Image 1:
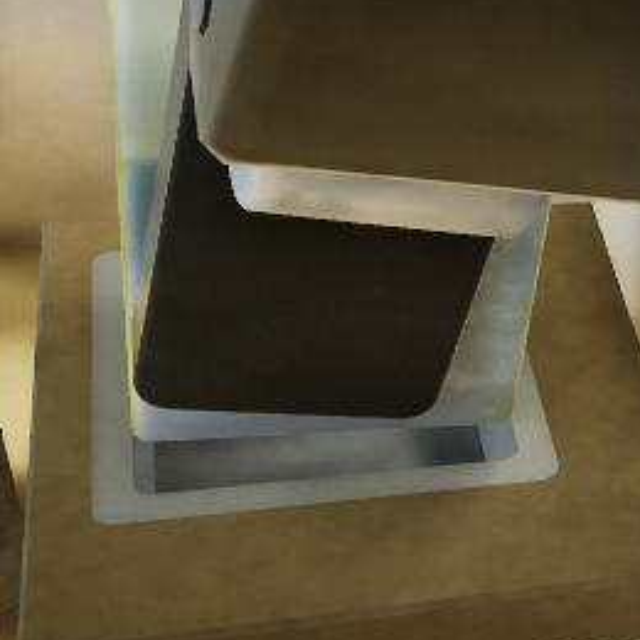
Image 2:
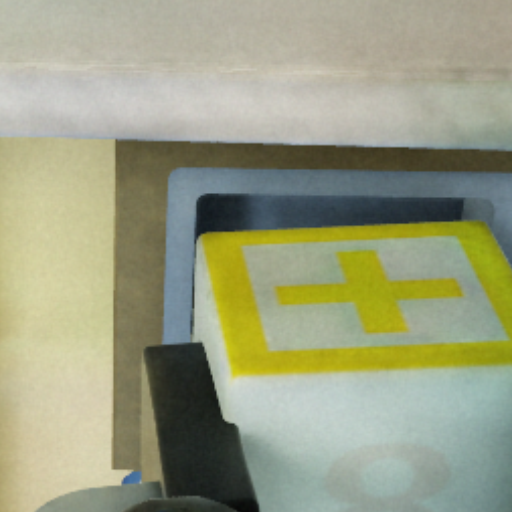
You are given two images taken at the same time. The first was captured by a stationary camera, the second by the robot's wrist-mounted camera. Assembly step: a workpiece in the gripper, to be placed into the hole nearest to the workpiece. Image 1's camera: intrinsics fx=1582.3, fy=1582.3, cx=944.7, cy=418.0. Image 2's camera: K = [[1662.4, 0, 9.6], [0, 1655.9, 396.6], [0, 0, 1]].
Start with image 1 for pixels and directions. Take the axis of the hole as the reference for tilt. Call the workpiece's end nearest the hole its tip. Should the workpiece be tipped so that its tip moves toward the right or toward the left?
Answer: Its tip should move toward the right.

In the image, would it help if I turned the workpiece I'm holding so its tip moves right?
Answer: Yes

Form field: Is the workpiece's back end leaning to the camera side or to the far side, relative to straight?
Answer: The back end leans 7° to the camera side.
